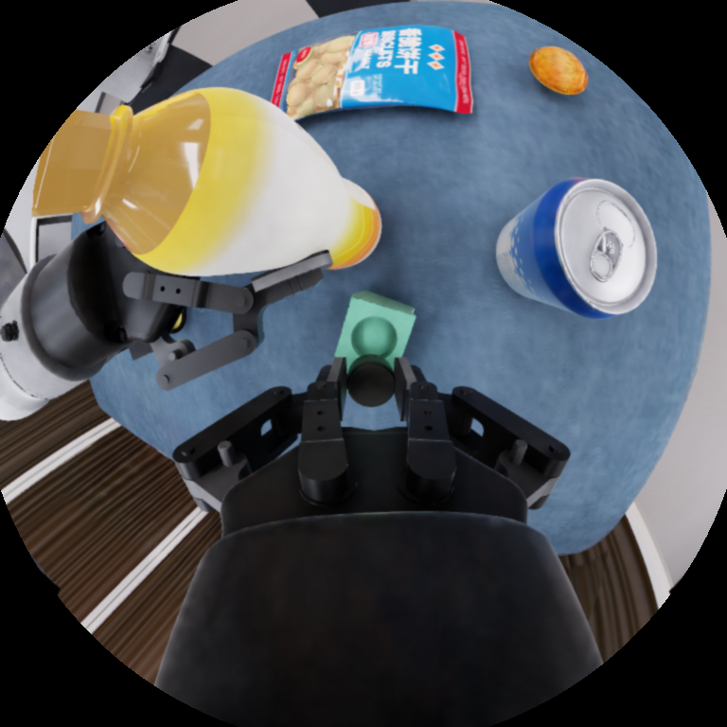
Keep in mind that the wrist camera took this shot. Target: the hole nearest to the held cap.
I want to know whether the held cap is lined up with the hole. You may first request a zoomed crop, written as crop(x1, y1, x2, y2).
crop(280, 290, 440, 450)
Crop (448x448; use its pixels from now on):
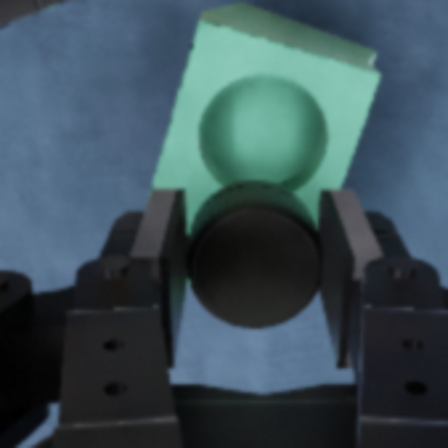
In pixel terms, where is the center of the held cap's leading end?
(252, 239)
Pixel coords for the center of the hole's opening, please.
(263, 138)
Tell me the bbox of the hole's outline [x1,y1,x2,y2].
[198, 74, 328, 199]
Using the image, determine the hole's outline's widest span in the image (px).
130 px
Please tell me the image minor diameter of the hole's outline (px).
124 px
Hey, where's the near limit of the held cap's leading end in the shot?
(245, 179)
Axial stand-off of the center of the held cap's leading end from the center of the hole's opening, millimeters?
14.3 mm
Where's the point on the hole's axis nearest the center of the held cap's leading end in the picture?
(266, 155)
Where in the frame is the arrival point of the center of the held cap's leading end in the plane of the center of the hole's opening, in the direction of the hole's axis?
(251, 216)
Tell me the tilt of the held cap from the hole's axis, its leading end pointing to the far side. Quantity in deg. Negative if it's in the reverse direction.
0
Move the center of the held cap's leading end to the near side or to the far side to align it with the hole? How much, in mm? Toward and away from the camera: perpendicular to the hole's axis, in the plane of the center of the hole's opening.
Near side, 19.4 mm
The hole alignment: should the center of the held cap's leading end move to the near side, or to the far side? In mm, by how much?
Near side, 19.4 mm
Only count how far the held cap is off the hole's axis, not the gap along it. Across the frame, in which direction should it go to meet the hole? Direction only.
right
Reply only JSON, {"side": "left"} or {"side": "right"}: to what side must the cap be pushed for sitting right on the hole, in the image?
{"side": "right"}
